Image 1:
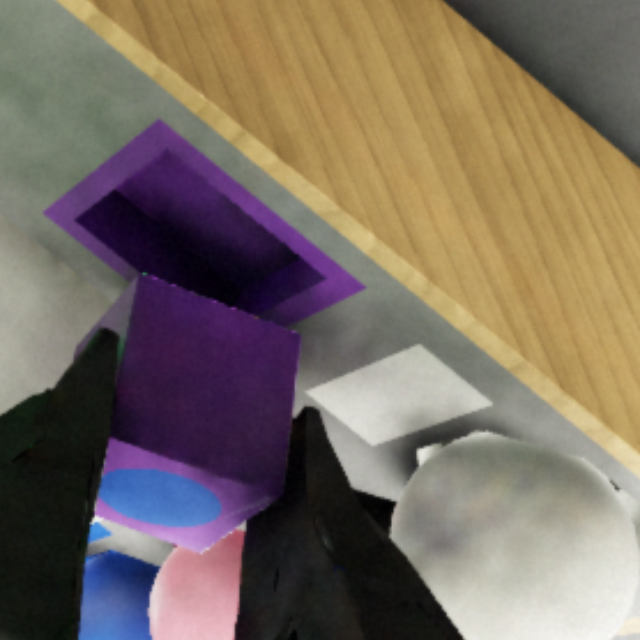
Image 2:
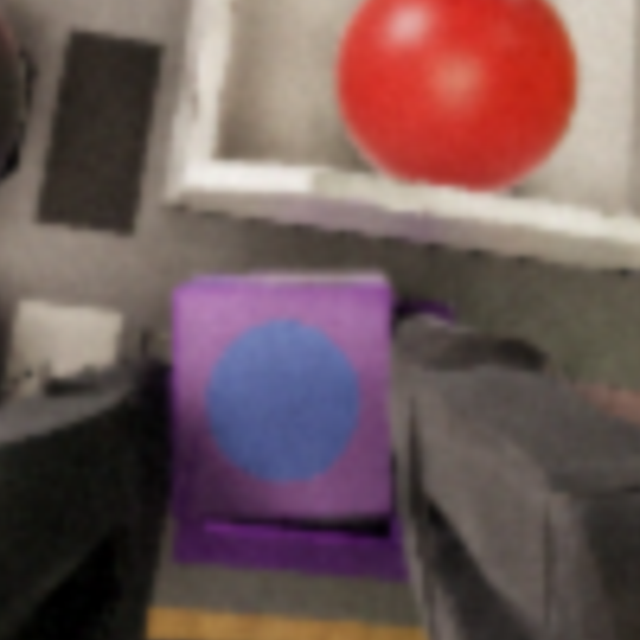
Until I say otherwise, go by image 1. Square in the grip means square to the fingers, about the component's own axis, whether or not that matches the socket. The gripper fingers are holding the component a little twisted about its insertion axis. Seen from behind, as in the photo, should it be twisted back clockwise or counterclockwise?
Counterclockwise
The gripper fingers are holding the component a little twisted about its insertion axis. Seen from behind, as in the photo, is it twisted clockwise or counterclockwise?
Clockwise
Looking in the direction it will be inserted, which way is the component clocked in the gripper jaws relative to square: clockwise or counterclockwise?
Clockwise
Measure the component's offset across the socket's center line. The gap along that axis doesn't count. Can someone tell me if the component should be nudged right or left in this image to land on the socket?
It should be nudged left.
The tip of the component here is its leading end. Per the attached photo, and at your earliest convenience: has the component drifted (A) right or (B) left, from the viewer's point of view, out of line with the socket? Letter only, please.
A
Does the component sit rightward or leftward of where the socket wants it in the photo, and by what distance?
Rightward, 4.5 mm
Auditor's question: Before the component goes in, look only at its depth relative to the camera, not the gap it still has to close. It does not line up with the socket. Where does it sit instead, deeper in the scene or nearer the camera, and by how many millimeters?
Deeper in the scene, 7.5 mm
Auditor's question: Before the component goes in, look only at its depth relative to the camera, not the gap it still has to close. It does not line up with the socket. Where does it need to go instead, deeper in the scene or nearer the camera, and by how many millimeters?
Nearer the camera, 7.5 mm
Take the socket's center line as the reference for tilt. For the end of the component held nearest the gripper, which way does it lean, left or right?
right
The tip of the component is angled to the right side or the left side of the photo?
It is angled to the left side.
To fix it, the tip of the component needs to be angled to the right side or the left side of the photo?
It needs to be angled to the right side.
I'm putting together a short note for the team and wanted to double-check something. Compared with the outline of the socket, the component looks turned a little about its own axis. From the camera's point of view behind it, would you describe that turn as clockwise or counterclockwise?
Counterclockwise
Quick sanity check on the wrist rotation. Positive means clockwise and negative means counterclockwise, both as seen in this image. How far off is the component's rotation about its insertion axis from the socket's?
-9°
